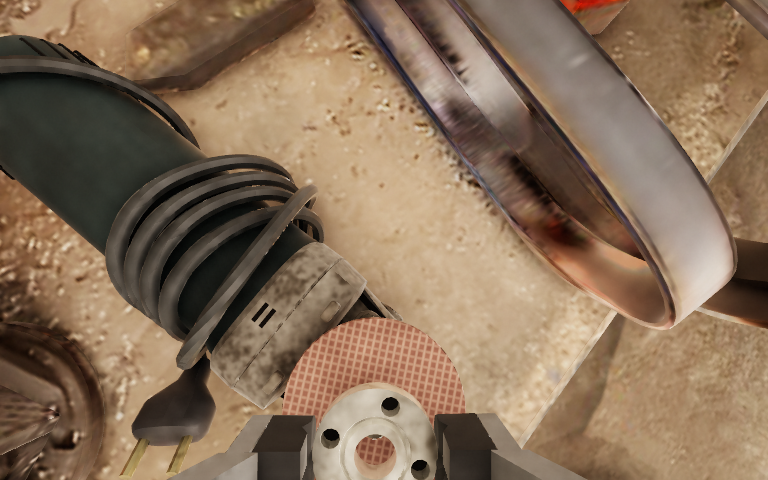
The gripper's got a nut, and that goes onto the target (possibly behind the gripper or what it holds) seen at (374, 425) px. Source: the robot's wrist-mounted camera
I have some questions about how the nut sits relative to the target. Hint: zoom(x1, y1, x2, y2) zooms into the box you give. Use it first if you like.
zoom(280, 290, 470, 480)
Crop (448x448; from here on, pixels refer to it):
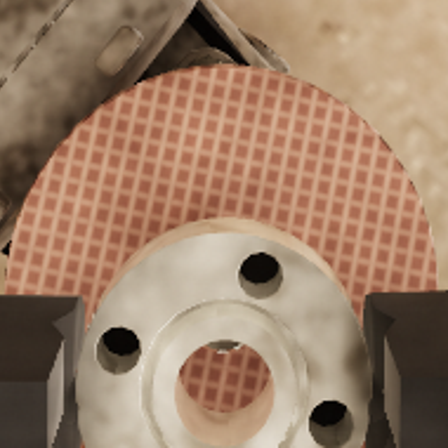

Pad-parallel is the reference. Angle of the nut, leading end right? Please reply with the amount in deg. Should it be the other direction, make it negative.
0

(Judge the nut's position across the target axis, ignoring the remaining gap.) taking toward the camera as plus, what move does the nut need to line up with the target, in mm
-4.0 mm

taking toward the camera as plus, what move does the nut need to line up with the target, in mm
-4.0 mm

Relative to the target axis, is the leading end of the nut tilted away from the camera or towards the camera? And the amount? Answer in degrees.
Towards, 1°
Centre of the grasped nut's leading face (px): [224, 362]
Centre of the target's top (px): [222, 320]
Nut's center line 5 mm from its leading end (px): [224, 387]
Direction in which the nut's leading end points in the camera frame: [-0.02, 0.10, 0.99]
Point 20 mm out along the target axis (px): [222, 399]
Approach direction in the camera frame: [-0.03, 0.13, 0.99]
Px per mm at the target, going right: 7.6
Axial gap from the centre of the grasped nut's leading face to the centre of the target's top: 20.6 mm
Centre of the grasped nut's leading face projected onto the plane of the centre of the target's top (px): [224, 288]
